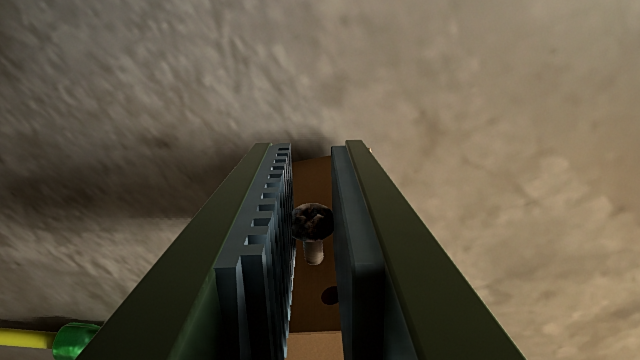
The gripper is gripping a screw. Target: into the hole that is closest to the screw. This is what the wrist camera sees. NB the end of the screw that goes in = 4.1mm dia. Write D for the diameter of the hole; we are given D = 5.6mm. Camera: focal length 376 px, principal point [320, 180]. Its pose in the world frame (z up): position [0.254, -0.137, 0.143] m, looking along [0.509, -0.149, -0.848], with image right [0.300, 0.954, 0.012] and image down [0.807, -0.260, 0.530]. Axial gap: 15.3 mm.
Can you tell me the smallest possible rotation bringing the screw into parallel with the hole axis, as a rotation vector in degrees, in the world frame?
[0, -5, 15]
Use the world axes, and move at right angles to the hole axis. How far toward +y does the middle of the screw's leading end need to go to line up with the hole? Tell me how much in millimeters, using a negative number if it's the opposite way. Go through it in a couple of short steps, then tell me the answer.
Move to the right ≈ 0.4 mm, along [0.00, 0.96, -0.28]
Move away from the viewer ≈ 2.4 mm, along [0.00, -0.28, -0.96]
y: 0.4 × 0.96 + 2.4 × -0.28 = -0.3 mm
Answer: -0.3
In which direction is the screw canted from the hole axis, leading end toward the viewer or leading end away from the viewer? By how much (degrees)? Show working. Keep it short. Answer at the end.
Leading end at [314, 258]
10 mm back along its center line: [311, 225]
If it were straight, that would be at [299, 224]
The difference has a component of 4.4 px toward the viewer
At about 2.88 px/mm, that's 4.4 / 2.88 = 1.5 mm
Its rear end leans asin(1.5 / 10) = 9° that way, so its leading end points away from the viewer
Answer: away, 9°
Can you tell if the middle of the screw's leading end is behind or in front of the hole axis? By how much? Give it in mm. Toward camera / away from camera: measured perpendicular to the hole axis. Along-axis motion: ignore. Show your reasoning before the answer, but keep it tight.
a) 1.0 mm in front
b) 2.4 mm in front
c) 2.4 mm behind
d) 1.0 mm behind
Leading end at [314, 258], hole at [332, 295]
Gap along the axis ≈ 15.3 mm
Pushed straight in, it lands at [333, 302]
Its miss has a component of 7.5 px toward the viewer
Scale that way ≈ 3.16 px/mm
Offset = 7.5 / 3.16 = 2.4 mm
Answer: b
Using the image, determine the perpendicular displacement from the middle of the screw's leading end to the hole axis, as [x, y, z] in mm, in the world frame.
[0.0, -0.3, -2.4]
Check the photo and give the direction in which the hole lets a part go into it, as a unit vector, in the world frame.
[1.00, 0.00, 0.00]
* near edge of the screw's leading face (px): [316, 265]
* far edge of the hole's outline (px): [328, 287]
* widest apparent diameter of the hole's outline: 23 px
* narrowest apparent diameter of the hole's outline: 17 px
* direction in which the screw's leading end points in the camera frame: [0.05, 0.80, 0.60]
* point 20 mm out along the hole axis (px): [306, 236]
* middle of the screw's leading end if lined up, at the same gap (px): [312, 251]
